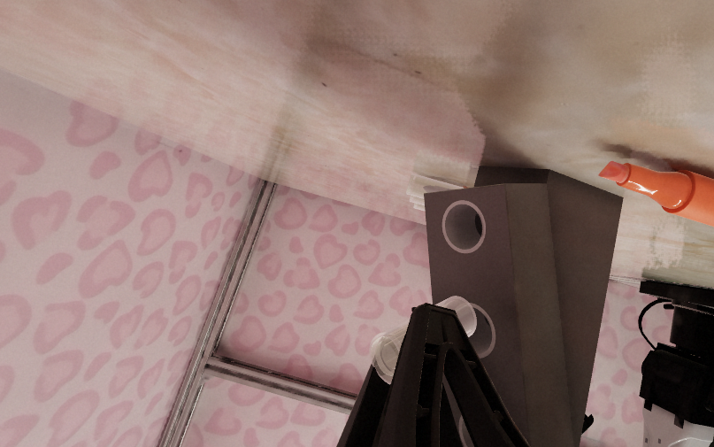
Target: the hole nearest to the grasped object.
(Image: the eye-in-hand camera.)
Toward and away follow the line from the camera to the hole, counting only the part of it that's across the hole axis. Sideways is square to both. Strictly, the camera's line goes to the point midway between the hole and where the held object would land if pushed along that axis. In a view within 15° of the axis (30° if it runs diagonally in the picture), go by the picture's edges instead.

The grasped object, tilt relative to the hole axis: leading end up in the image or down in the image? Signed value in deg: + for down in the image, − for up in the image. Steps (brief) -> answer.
Leading end at (459, 316)
30 mm back along its center line: (402, 349)
If it were straight, that would be at (401, 345)
The difference has a component of 3.9 px down in the image
At about 3.54 px/mm, that's 3.9 / 3.54 = 1.1 mm
Its back end leans asin(1.1 / 30) = 2° that way, so its leading end points up in the image
Final answer: -2
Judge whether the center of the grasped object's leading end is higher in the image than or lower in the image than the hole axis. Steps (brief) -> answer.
Leading end at (459, 316), hole at (471, 330)
Gap along the axis ≈ 6.0 mm
Pushed straight in, it lands at (468, 312)
Its miss has a component of 17.5 px up in the image
Scale that way ≈ 2.83 px/mm
Offset = 17.5 / 2.83 = 6.2 mm
Final answer: Higher
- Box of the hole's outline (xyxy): [453, 306, 492, 354]
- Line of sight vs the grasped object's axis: 41°
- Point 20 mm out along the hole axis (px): (438, 349)
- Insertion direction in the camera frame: [0.62, 0.00, 0.78]
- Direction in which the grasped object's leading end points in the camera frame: [0.62, -0.04, 0.78]
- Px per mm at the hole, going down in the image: 2.9
